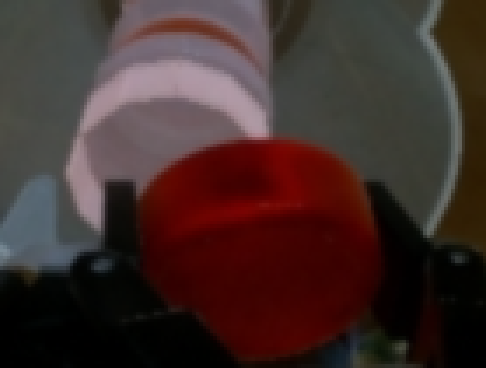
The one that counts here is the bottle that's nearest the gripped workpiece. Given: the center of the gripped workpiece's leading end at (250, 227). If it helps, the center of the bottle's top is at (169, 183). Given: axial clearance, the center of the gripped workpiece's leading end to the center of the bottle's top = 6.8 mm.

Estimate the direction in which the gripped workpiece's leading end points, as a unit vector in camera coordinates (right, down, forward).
[0.01, -0.68, 0.73]
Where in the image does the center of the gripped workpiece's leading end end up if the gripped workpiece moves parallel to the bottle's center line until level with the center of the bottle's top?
(250, 209)
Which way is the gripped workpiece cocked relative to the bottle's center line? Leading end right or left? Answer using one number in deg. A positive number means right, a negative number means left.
-6
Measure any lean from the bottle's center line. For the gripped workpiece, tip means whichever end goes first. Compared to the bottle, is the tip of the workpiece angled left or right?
Left.
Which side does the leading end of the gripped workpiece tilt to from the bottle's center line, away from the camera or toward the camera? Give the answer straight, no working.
toward
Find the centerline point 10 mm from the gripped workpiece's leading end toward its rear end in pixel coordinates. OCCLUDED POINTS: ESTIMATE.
(255, 261)
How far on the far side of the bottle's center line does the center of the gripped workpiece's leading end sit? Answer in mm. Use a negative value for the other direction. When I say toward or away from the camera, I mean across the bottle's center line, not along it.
+5.9
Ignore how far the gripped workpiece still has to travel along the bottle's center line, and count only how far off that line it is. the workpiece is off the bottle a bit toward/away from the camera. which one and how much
away, 5.9 mm
